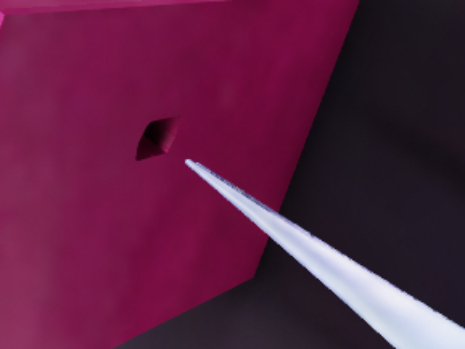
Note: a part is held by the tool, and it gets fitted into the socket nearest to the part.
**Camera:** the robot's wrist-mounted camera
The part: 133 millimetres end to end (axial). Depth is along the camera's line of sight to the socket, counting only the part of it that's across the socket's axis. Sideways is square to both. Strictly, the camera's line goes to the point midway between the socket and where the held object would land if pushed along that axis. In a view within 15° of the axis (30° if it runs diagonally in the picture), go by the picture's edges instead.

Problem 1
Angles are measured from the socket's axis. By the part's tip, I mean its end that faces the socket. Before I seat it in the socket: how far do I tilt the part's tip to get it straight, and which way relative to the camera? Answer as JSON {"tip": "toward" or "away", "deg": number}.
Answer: {"tip": "away", "deg": 10}
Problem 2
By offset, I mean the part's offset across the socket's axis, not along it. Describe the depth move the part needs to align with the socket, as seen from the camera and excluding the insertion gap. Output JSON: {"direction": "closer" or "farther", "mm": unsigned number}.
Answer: {"direction": "farther", "mm": 5}
